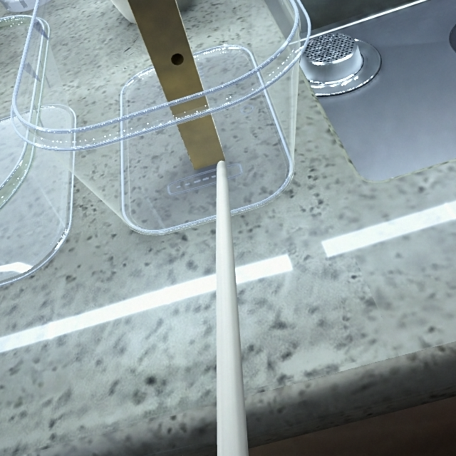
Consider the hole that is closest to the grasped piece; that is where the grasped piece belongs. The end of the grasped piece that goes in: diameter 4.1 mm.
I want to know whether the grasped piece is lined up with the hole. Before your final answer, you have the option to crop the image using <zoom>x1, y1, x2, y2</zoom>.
<zoom>110, 50, 330, 270</zoom>
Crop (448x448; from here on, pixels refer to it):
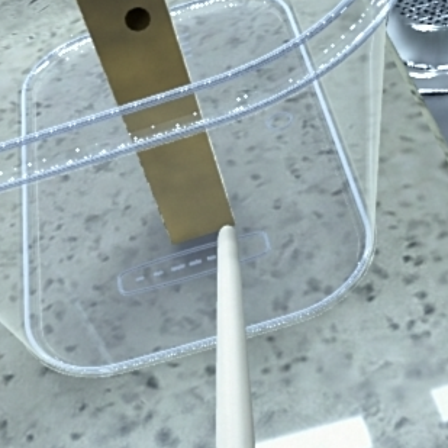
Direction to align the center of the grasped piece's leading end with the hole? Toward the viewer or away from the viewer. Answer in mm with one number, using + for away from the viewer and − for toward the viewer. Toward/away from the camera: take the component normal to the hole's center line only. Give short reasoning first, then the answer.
Leading end at [227, 230], hole at [137, 19]
Gap along the axis ≈ 61.9 mm
Pushed straight in, it lands at [176, 53]
Its miss has a component of 43.5 px away from the viewer
Scale that way ≈ 4.11 px/mm
Offset = 43.5 / 4.11 = 10.6 mm
=> -10.6
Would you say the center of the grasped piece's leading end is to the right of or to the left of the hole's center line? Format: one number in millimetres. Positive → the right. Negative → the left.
6.4
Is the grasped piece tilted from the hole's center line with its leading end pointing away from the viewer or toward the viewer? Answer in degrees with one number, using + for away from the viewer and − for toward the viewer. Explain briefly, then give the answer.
If it were straight, the grasped piece would be seen about 42° from end-on
It's seen about 32° from end-on
Its rear end leans 42 - 32 = 10° toward the viewer, so its leading end points away from the viewer
=> 10
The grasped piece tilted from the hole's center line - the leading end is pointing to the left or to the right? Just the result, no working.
right
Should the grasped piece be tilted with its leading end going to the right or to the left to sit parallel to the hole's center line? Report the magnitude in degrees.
left, 8°
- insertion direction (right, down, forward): [-0.20, -0.74, 0.65]
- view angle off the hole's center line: 29°
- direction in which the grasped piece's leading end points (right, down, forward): [-0.03, -0.65, 0.76]
